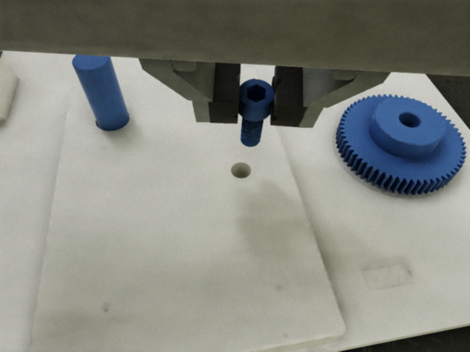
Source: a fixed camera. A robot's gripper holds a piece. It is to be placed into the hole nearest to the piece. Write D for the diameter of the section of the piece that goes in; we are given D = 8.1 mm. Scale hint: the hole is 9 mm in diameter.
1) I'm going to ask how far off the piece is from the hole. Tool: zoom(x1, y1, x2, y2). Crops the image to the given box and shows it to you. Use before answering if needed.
zoom(190, 60, 330, 200)
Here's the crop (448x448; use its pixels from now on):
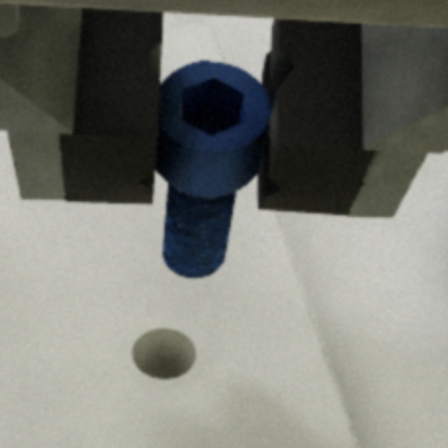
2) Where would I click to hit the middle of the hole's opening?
[164, 352]
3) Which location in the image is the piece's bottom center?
[193, 252]
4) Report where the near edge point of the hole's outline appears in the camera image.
[162, 378]
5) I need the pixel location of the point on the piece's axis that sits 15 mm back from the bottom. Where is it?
[202, 180]
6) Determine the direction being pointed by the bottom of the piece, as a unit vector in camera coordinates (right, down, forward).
[-0.03, 0.46, 0.89]
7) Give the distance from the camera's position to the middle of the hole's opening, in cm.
15.9 cm
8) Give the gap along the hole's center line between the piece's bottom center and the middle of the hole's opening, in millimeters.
21.0 mm
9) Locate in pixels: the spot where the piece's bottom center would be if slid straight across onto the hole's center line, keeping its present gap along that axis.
[168, 252]
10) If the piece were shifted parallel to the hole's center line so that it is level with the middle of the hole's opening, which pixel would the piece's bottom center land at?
[187, 352]
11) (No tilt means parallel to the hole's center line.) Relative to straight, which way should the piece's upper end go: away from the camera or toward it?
Its upper end should go away from the camera.
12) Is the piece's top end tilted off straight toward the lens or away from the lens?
Toward the lens, 9 degrees.
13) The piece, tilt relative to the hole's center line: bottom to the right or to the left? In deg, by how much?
Left, 2°
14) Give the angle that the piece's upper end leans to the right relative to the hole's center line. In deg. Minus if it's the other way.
+2
